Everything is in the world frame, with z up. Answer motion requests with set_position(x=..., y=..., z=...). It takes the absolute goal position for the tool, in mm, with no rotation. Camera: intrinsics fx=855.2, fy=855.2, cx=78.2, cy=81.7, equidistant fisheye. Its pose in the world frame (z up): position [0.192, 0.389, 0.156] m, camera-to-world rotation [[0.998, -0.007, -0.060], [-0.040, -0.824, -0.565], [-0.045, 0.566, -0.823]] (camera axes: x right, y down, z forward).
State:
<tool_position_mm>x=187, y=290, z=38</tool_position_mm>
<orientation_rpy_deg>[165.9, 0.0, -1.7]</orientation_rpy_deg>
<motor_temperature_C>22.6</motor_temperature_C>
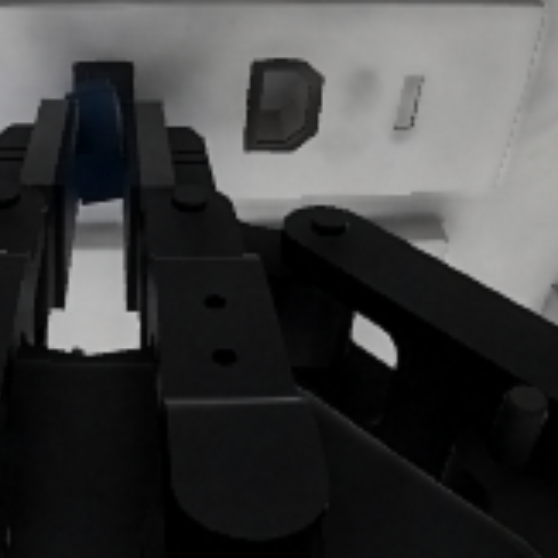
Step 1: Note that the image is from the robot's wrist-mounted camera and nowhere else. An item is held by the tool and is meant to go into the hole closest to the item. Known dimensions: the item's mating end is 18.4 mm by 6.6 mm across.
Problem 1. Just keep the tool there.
set_position(x=187, y=290, z=38)
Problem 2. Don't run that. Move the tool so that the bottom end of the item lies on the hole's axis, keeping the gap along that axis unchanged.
set_position(x=187, y=290, z=38)
